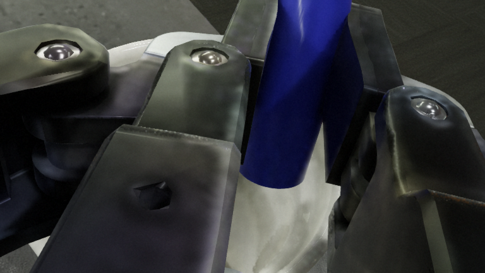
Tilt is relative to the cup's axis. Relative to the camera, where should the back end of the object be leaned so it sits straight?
Toward the camera
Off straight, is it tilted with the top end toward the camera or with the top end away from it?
Top away
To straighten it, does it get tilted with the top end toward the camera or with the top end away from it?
Top toward
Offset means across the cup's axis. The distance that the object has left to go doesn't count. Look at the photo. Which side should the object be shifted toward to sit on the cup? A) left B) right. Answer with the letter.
A
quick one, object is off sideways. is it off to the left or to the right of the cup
to the right
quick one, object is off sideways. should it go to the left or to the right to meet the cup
to the left
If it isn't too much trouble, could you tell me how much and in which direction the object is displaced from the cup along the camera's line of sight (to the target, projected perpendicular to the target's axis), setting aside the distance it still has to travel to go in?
9 mm toward the camera
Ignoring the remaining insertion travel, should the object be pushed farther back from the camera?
Yes.
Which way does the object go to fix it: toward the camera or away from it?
Away from the camera, 9 mm.
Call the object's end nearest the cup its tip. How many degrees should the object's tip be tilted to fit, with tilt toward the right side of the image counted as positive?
2°
